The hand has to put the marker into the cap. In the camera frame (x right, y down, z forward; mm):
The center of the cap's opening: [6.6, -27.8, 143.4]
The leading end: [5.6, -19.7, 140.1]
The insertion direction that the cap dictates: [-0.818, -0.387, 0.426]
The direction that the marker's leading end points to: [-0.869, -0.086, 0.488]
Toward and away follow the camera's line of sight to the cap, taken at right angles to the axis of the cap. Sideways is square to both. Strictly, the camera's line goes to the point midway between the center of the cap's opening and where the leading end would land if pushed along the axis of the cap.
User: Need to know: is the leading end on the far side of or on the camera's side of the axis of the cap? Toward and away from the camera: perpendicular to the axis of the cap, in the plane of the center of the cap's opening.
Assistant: camera's side

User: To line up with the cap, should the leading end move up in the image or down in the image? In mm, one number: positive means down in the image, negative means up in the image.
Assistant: -7

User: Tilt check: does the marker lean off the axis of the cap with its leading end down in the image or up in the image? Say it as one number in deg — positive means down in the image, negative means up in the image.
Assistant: 18

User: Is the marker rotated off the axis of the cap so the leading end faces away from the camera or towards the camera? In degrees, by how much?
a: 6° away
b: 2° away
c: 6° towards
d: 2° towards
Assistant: b
